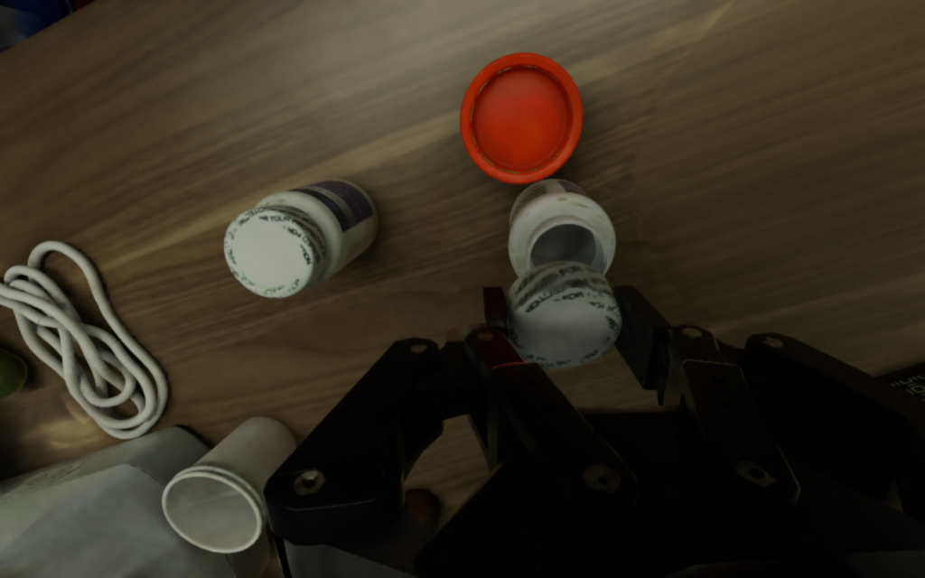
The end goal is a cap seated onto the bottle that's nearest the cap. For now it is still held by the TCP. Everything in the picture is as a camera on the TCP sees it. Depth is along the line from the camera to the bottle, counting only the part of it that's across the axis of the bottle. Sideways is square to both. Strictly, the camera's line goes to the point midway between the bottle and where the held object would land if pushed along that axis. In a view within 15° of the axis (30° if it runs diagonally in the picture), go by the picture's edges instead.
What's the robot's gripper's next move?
Tilt the cap's back end 20 deg nearer to the camera, pivoting on its leading end. Move the cap 8.0 mm to the right and 9.9 mm nearer to the camera. Then slide it straight on.
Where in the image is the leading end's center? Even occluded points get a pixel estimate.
(556, 300)
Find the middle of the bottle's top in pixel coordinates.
(566, 260)
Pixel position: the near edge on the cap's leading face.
(542, 261)
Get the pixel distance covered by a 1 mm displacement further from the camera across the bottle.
2.5
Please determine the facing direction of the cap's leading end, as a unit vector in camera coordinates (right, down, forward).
[0.00, -0.63, 0.78]
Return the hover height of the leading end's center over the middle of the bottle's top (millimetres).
13.0 mm
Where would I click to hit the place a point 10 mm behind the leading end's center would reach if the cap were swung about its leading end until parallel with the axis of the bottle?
(559, 310)
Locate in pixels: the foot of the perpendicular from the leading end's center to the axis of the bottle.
(570, 269)
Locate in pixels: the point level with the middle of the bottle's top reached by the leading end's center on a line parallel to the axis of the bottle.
(553, 288)
